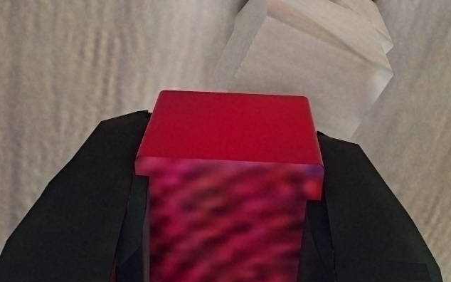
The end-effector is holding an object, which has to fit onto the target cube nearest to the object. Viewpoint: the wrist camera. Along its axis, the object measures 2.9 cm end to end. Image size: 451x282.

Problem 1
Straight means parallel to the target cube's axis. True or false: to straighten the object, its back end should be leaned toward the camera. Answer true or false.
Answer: false
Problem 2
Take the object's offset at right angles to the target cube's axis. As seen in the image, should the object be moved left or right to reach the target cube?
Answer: Right
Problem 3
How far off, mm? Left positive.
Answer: 14.2 mm
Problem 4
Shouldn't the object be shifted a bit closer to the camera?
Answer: Yes
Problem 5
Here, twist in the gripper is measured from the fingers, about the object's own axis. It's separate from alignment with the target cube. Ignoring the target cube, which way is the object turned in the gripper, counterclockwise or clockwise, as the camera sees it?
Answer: It's turned counterclockwise in the gripper.
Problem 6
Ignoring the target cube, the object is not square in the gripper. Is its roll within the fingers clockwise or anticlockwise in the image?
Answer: Anticlockwise
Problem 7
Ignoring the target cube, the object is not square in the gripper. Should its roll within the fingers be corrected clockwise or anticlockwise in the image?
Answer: Clockwise
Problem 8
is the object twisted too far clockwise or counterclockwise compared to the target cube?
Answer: counterclockwise
